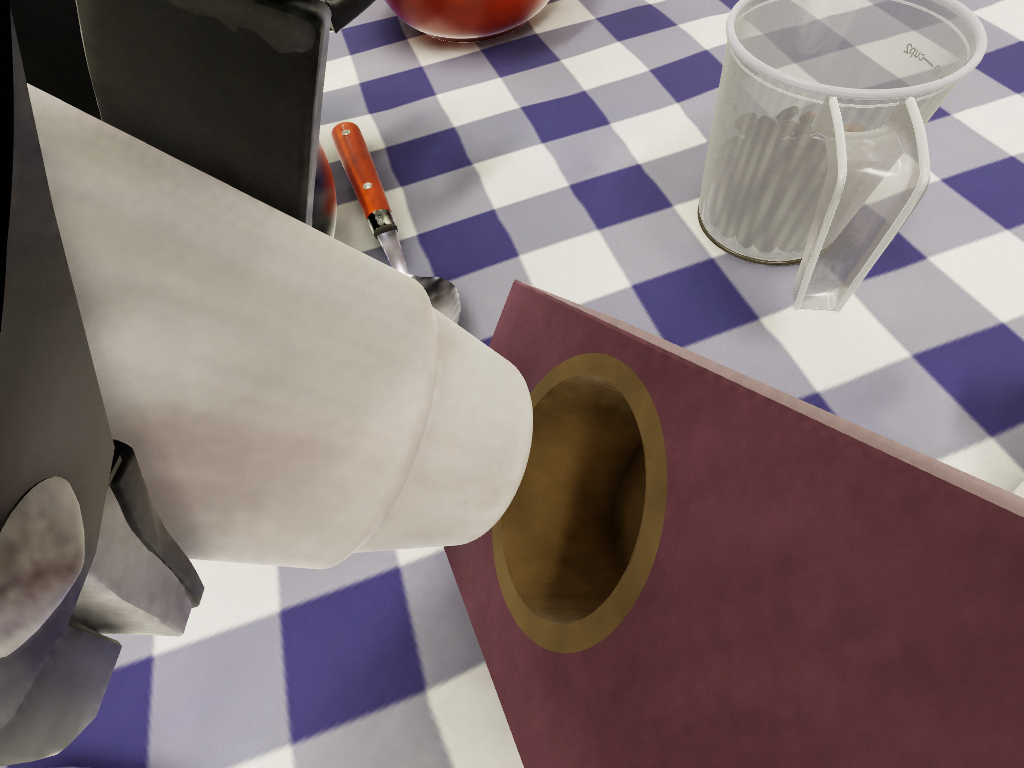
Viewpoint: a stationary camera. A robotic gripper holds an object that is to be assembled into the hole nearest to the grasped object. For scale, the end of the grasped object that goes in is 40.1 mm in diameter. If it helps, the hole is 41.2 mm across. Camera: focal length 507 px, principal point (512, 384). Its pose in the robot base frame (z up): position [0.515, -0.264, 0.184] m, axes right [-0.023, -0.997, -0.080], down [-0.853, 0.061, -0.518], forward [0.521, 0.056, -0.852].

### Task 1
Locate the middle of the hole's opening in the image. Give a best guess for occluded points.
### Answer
(559, 491)
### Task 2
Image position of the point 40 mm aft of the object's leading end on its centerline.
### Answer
(195, 368)
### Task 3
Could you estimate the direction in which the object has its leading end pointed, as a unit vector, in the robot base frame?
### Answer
[-0.01, -0.74, -0.67]
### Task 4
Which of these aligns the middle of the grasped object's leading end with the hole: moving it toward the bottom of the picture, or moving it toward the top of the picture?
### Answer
Down
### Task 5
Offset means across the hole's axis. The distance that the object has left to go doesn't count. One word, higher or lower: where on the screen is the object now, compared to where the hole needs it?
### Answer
higher
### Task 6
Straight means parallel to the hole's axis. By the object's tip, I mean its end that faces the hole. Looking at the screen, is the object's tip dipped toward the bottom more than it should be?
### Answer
Yes
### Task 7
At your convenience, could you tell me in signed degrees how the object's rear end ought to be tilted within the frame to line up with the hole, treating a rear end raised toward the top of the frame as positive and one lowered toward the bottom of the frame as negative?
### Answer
-3°
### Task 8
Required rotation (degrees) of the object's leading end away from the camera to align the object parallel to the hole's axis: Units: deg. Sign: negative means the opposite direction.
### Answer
-6
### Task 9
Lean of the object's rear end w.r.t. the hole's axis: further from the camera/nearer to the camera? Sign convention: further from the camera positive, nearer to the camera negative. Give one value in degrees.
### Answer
-6
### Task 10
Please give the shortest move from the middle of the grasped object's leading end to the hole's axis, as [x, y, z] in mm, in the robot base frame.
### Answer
[-3.0, 1.6, -2.3]
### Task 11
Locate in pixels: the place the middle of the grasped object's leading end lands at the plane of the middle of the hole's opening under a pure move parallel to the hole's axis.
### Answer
(568, 468)
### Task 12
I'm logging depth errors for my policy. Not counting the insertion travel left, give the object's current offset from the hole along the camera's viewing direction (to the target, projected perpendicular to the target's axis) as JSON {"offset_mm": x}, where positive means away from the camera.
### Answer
{"offset_mm": -1.3}
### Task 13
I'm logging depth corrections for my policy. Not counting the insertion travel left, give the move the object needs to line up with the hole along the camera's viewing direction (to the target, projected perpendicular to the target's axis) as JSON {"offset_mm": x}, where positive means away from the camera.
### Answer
{"offset_mm": 1.3}
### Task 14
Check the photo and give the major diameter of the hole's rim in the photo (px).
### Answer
251 px
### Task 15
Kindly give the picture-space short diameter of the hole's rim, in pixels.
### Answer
141 px
